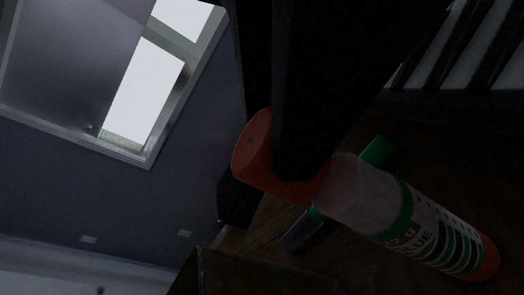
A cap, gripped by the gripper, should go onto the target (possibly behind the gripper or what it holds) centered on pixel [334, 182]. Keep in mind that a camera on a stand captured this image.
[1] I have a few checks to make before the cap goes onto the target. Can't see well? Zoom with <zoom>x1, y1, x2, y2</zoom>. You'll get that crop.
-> <zoom>200, 95, 400, 295</zoom>
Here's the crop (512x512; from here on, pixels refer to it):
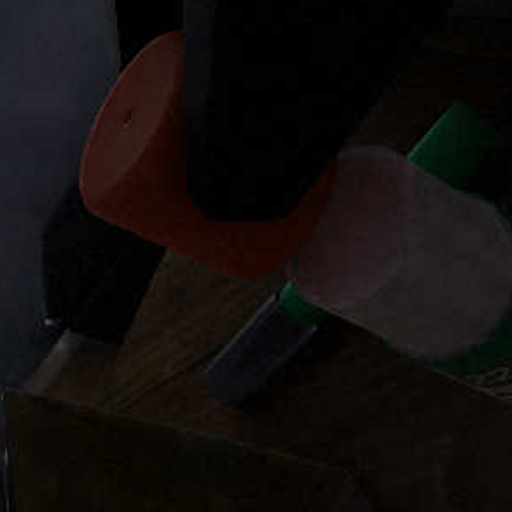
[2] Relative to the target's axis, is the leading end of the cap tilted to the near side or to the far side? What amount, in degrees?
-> 0°
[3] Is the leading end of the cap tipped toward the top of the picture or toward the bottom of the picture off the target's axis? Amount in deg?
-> 0°
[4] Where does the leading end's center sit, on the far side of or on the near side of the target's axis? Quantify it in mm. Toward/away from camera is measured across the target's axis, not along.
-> 7.4 mm to the far side
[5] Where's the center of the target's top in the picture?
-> (344, 223)
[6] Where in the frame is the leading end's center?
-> (267, 189)
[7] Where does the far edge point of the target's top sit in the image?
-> (295, 197)
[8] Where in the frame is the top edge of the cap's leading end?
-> (311, 107)
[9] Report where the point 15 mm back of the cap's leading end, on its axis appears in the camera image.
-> (181, 144)
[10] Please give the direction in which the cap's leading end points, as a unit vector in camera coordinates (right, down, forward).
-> [0.82, 0.43, 0.39]
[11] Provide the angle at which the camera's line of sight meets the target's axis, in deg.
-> 48
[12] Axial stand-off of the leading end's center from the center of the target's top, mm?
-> 7.9 mm
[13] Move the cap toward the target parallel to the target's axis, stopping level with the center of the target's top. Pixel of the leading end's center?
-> (308, 211)
